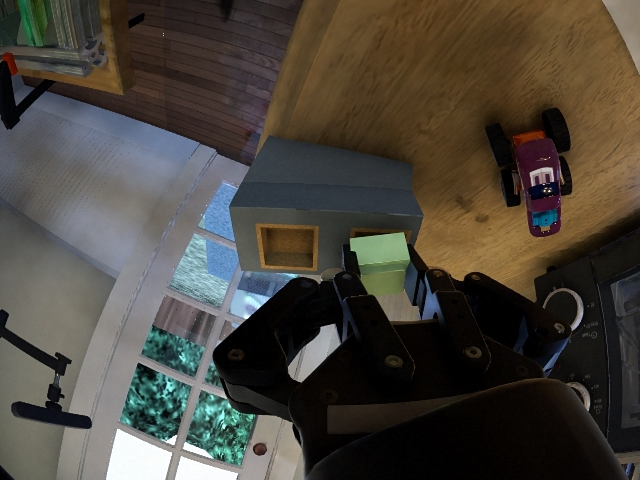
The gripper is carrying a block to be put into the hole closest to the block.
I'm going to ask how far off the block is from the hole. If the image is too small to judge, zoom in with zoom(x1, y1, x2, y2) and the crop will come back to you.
zoom(320, 180, 440, 300)
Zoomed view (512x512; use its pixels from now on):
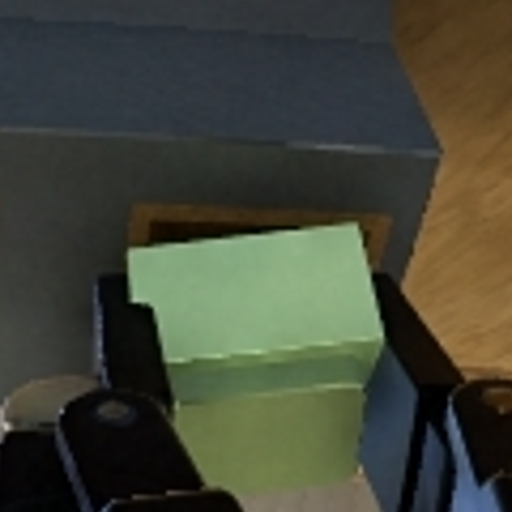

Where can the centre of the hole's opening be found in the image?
[244, 309]

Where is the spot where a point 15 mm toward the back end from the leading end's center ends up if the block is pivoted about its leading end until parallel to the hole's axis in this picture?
[259, 378]

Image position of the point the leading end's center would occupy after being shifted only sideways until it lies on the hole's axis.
[248, 328]

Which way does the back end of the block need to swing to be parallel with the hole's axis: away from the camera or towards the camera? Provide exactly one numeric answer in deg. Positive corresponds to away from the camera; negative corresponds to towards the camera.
-10.8

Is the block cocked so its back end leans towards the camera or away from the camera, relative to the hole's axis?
away

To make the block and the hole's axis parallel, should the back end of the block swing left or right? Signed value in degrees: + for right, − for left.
1.8

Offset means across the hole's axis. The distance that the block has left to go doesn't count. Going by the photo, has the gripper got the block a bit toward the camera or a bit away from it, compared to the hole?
A bit toward the camera, 4.8 mm.

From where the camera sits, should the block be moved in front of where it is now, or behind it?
behind

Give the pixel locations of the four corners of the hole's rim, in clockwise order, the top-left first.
[150, 219], [371, 230], [324, 387], [126, 381]

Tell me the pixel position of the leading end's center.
[245, 305]

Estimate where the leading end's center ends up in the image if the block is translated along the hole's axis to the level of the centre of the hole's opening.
[242, 285]

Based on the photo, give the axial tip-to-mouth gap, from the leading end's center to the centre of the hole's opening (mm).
4.3

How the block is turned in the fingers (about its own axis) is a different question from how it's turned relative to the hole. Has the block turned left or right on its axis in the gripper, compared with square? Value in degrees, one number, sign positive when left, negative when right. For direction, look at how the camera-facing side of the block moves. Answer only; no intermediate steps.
9.3

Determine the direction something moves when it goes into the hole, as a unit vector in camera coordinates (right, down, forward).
[0.03, -0.63, 0.77]

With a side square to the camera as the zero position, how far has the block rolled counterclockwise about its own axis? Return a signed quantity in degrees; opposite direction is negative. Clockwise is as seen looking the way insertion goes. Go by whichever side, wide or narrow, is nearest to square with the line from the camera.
-3.9

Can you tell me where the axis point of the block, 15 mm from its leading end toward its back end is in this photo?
[258, 391]

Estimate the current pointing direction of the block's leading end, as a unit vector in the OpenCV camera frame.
[0.01, -0.77, 0.64]

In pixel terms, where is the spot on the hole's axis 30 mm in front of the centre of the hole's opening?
[271, 461]

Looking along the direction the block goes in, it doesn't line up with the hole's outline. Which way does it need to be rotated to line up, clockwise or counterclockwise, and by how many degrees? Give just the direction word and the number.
clockwise 12.5

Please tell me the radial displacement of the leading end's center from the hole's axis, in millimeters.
4.8
